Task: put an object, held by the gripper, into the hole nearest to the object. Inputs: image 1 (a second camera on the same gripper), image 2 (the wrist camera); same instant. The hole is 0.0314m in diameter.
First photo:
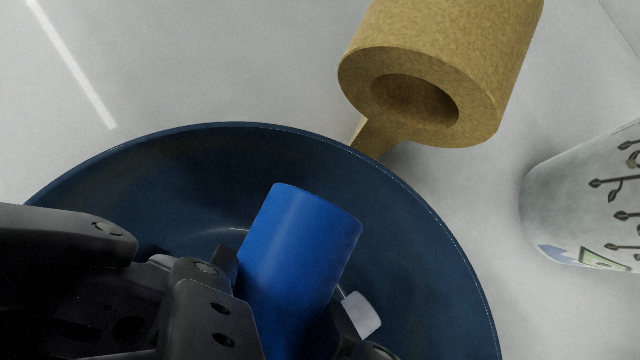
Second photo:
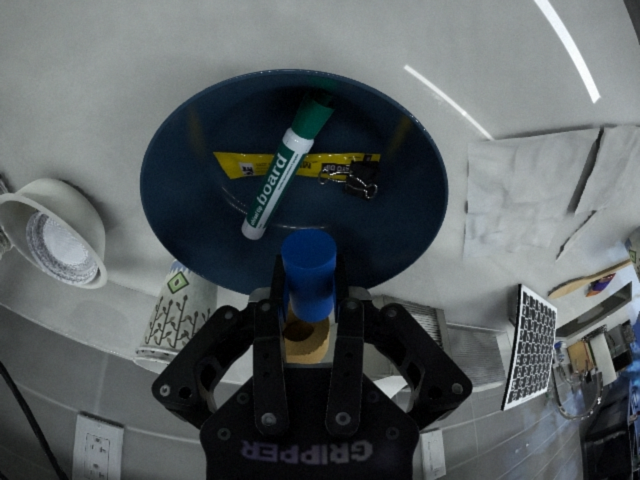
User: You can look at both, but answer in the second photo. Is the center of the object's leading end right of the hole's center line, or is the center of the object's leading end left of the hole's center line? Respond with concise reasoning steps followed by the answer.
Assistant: Leading end at [312, 304], hole at [296, 324]
Gap along the axis ≈ 47.5 mm
Pushed straight in, it lands at [313, 327]
Its miss has a component of 16.4 px right
Scale that way ≈ 1.17 px/mm
Offset = 16.4 / 1.17 = 14.0 mm
Answer: right

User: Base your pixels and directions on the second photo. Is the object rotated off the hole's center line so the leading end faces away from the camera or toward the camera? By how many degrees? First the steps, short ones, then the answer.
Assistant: Leading end at [312, 304]
50 mm back along its center line: [309, 259]
If it were straight, that would be at [309, 264]
The difference has a component of 5.3 px away from the camera
At about 1.48 px/mm, that's 5.3 / 1.48 = 3.6 mm
Its tail end leans asin(3.6 / 50) = 4° that way, so its leading end points toward the camera
Answer: 4 degrees toward

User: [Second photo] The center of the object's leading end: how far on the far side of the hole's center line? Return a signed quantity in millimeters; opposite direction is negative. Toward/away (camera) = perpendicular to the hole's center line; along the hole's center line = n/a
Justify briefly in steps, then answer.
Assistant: The second photo: leading end at [312, 304], hole at [296, 324]
The first photo: leading end at [318, 205], hole at [413, 103]
Let g be the gap along the axis, d the offset away from the second photo's camera, and s the offset to the right in the second photo
s ≈ 14.0 mm
In the second photo it looks 12.1 mm out along the axis: 0.37 g + 0.92 d - 0.07 s = 12.1
In the first photo it looks 37.8 mm out along the axis: 0.87 g + 0.49 d - 0.06 s = 37.8
Solving: g = 47.1 mm, d = -4.7 mm
Answer: -4.7
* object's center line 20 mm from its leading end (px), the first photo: [288, 266]
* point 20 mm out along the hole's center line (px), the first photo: [390, 153]
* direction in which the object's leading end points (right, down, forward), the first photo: [0.43, -0.88, 0.21]
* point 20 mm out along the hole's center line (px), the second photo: [294, 315]
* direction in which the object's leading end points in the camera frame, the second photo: [0.01, 0.68, 0.73]
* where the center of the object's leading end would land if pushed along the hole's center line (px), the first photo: [379, 78]

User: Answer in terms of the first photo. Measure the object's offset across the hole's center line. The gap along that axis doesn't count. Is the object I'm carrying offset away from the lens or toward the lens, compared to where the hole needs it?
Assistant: It's offset toward the lens.

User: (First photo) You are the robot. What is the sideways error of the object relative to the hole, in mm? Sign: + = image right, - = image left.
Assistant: -13.6 mm

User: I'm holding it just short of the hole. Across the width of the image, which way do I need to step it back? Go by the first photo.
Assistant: To the right.
